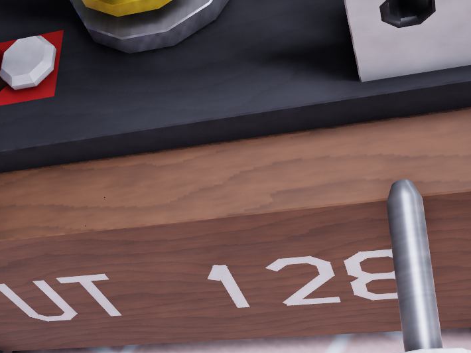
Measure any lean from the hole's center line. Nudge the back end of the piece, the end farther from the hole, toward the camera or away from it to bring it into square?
Toward the camera
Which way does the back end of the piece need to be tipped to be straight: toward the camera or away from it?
The back end needs to be tipped toward the camera.
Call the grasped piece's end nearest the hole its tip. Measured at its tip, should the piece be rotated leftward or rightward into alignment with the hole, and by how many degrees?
Rightward, 4.6°
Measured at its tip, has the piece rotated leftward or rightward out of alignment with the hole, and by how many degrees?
Leftward, 4.6°
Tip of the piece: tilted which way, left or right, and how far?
4.6° to the left
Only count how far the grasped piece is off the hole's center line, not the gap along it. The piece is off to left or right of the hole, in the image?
Left
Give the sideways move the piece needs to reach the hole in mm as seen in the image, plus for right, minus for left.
+2 mm
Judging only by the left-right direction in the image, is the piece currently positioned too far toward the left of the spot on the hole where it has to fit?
Yes
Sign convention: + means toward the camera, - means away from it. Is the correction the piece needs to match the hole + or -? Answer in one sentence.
The correction is +.
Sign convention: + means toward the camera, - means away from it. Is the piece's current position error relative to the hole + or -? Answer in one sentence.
The error is -.
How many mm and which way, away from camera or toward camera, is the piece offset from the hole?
3 mm away from the camera.
